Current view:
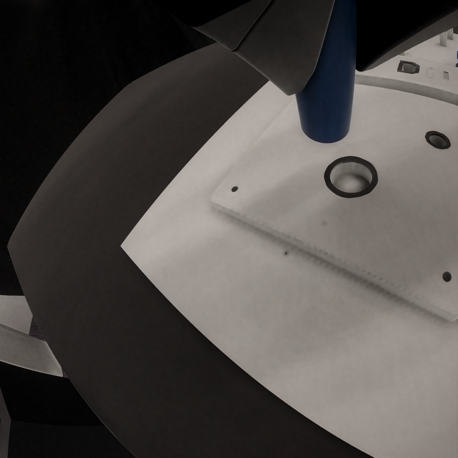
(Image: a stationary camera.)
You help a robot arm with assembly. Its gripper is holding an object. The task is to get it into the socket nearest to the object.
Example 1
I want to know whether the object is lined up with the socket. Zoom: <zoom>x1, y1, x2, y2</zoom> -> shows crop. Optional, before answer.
<zoom>228, 20, 458, 250</zoom>
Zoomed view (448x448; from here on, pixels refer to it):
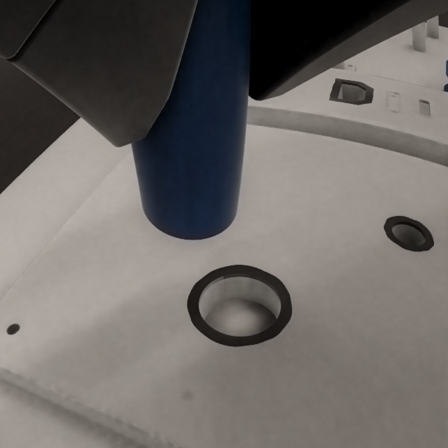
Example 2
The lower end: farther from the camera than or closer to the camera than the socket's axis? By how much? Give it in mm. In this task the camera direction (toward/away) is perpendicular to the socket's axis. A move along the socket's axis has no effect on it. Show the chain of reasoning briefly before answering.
Lower end at (189, 202), socket at (239, 303)
Gap along the axis ≈ 25.1 mm
Pushed straight in, it lands at (207, 303)
Its miss has a component of 1.6 px farther from the camera
Scale that way ≈ 3.63 px/mm
Offset = 1.6 / 3.63 = 0.4 mm
Answer: 0.4 mm farther
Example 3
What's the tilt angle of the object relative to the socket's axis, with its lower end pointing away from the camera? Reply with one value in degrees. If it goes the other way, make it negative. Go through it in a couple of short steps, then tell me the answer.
If it were straight, the object would be seen about 56° from end-on
It's seen about 38° from end-on
Its tail end leans 56 - 38 = 18° closer to the camera, so its lower end points farther from the camera
Answer: +18
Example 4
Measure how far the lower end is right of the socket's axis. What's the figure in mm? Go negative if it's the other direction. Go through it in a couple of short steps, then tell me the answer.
Lower end at (189, 202), socket at (239, 303)
Gap along the axis ≈ 25.1 mm
Pushed straight in, it lands at (207, 303)
Its miss has a component of 32.5 px left
Scale that way ≈ 4.79 px/mm
Offset = 32.5 / 4.79 = 6.8 mm
Answer: -6.8
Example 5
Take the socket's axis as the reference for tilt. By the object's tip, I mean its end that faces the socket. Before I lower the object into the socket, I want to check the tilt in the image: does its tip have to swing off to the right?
Yes
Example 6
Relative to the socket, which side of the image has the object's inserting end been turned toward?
Left
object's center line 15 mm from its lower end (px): (186, 138)
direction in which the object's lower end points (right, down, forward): [0.35, 0.23, 0.91]
